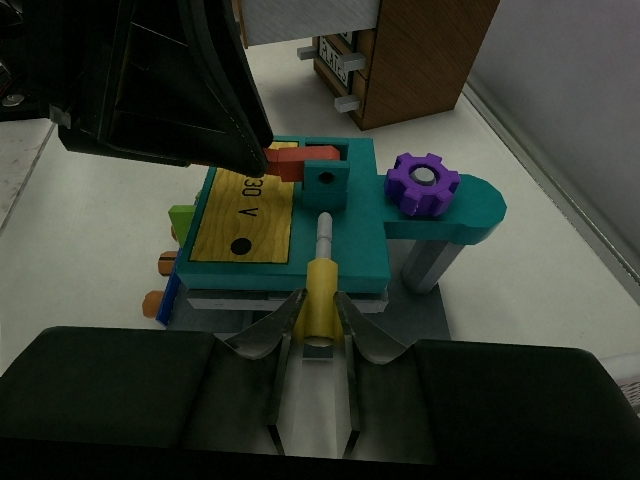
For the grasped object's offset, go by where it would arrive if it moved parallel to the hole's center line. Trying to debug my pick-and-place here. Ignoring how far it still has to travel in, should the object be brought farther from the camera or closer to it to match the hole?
Closer
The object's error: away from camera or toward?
Away from the camera.
